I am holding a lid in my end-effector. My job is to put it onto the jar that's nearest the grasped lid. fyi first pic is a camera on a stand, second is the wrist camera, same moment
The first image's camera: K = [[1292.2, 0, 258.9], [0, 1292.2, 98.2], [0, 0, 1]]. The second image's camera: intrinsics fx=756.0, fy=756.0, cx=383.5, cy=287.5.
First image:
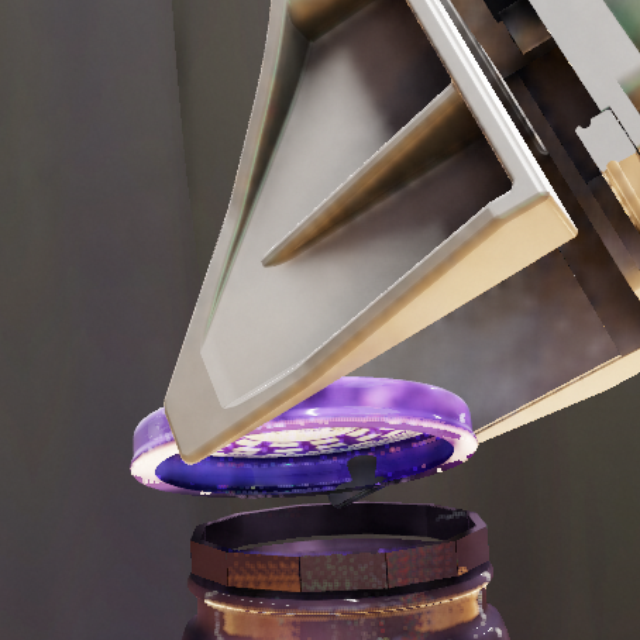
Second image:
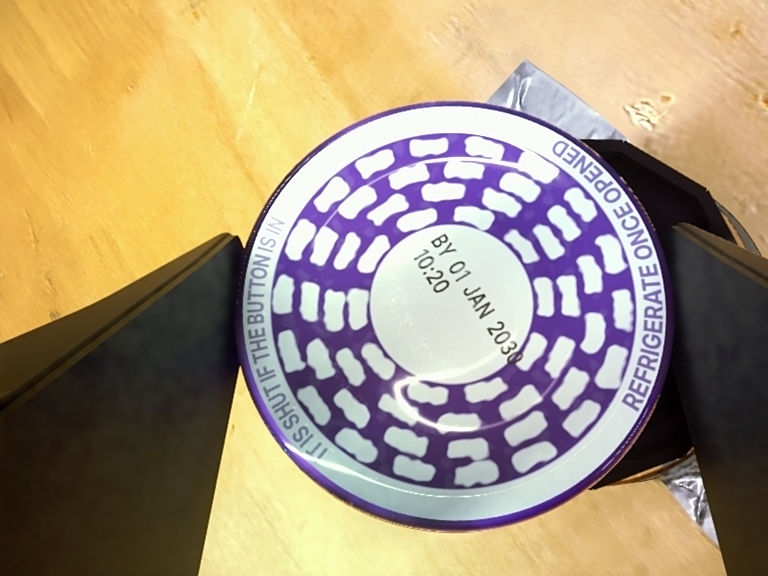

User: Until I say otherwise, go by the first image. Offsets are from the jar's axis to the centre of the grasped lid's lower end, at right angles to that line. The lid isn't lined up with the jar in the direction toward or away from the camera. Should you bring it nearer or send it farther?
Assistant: Farther
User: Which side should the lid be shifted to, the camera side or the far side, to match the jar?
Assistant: The far side, 14.7 mm.
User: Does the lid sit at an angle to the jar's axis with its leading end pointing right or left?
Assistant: Right
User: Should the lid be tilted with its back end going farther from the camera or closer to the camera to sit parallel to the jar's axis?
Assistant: Closer
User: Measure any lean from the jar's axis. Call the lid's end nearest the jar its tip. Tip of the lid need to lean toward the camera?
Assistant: No
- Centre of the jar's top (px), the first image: [336, 525]
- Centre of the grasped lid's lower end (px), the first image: [304, 464]
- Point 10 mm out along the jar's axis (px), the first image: [333, 474]
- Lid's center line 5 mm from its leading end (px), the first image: [302, 438]
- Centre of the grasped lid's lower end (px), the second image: [449, 311]
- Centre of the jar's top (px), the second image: [560, 308]
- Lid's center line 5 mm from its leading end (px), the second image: [450, 305]
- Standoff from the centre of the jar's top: 14.1 mm
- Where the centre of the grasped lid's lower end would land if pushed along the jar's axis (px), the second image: [469, 314]
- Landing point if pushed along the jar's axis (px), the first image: [308, 540]
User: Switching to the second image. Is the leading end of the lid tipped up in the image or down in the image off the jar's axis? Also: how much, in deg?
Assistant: 9° down
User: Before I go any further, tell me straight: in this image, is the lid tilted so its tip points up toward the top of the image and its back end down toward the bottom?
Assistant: No
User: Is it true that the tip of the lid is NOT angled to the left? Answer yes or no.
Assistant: no
